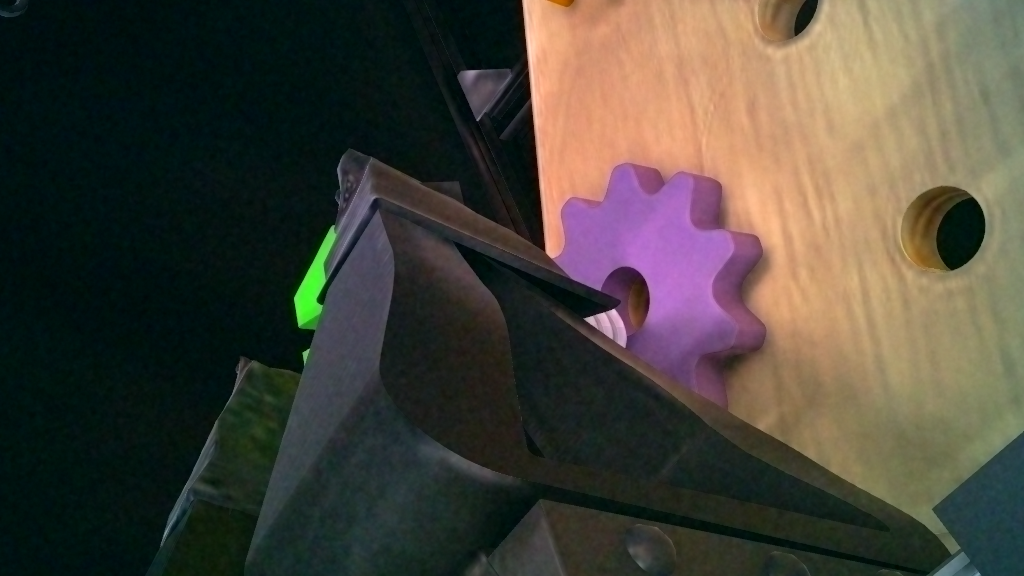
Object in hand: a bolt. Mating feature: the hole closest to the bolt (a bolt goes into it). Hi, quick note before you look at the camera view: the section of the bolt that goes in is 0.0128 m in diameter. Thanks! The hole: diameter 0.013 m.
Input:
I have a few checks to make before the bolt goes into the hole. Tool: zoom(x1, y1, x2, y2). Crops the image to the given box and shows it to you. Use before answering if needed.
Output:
zoom(490, 220, 730, 460)
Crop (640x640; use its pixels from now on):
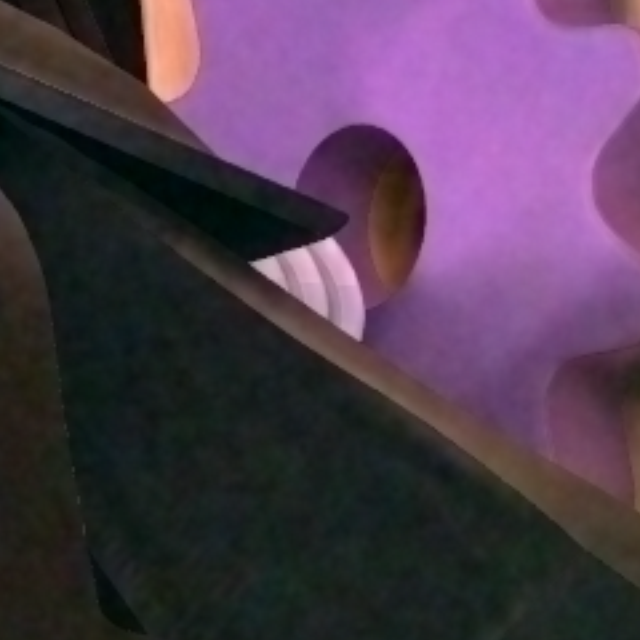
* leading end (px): (314, 306)
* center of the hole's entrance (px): (354, 217)
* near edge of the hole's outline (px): (424, 220)
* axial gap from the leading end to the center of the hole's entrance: 5 mm
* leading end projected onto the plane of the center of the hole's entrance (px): (365, 309)

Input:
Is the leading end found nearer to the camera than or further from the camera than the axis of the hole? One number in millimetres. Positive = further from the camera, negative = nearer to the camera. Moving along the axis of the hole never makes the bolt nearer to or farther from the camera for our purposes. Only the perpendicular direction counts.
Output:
-2

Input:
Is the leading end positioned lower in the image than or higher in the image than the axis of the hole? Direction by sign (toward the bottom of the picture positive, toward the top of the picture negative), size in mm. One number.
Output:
6

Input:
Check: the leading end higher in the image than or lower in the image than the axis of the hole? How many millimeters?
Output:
lower, 6 mm

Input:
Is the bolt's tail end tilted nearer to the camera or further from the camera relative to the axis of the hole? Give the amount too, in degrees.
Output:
nearer, 7°

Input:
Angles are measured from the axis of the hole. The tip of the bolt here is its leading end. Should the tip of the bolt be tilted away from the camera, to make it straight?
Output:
No
